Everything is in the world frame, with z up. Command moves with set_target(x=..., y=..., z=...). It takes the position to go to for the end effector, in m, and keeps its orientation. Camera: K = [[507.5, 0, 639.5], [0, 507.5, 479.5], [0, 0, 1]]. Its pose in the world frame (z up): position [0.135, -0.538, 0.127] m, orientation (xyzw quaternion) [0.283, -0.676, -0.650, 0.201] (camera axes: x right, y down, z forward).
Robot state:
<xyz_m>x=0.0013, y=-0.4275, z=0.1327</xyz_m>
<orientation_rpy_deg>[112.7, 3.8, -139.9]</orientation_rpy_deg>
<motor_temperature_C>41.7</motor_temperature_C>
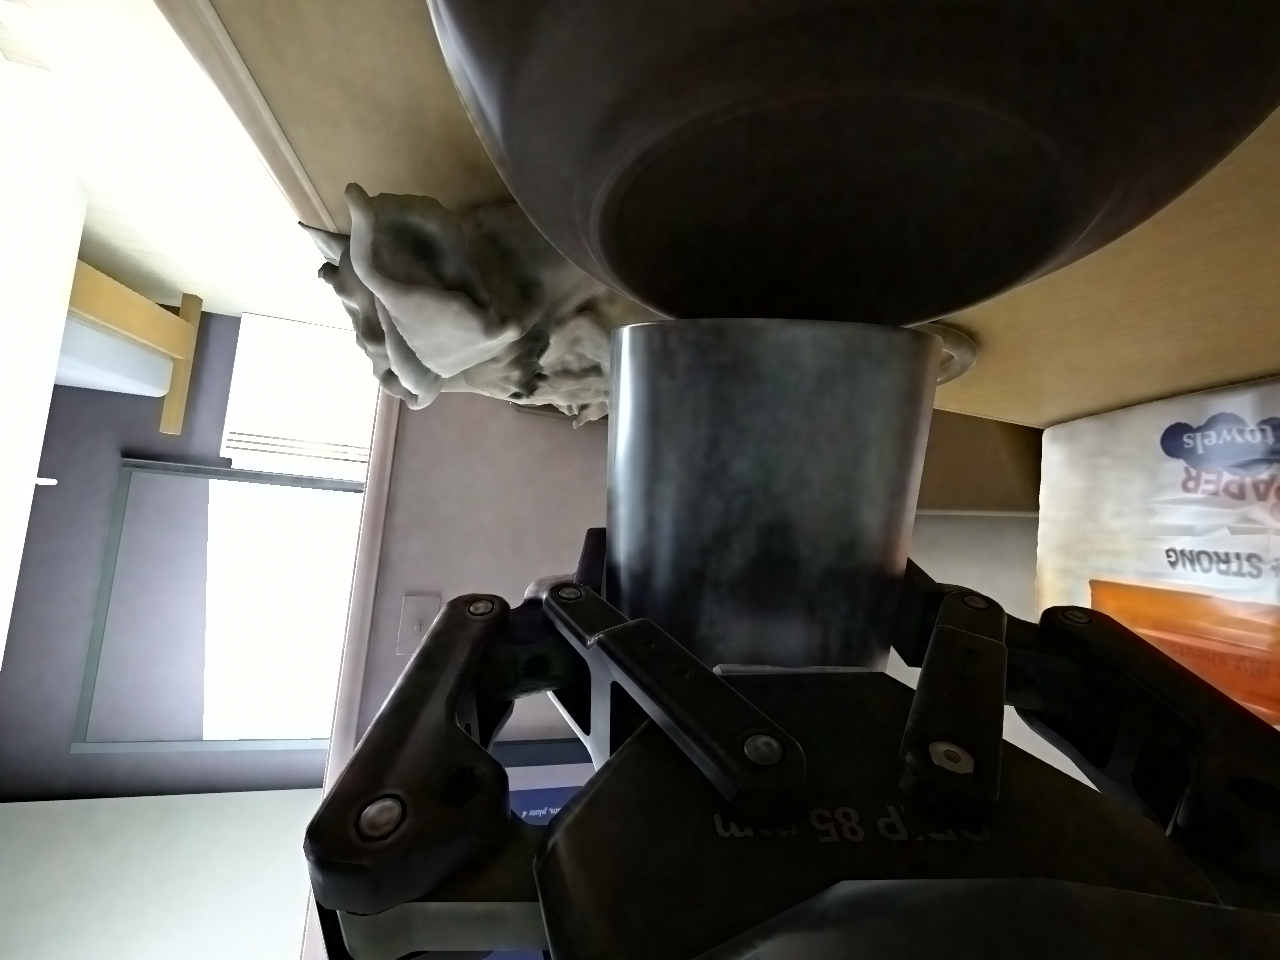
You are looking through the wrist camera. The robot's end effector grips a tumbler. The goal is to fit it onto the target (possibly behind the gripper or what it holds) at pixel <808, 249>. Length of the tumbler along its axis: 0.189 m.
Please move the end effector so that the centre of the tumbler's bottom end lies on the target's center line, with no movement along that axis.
set_target(x=0.0060, y=-0.4414, z=0.1327)

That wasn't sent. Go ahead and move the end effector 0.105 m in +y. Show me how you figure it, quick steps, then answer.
Now at x=0.0013, y=-0.4275, z=0.1327
Move by x=0.0000, y=0.1050, z=0.0000
x: 0.0013 + 0.0000 = 0.0013
y: -0.4275 + 0.1050 = -0.3225
z: 0.1327 + 0.0000 = 0.1327
So: set_target(x=0.0013, y=-0.3225, z=0.1327)
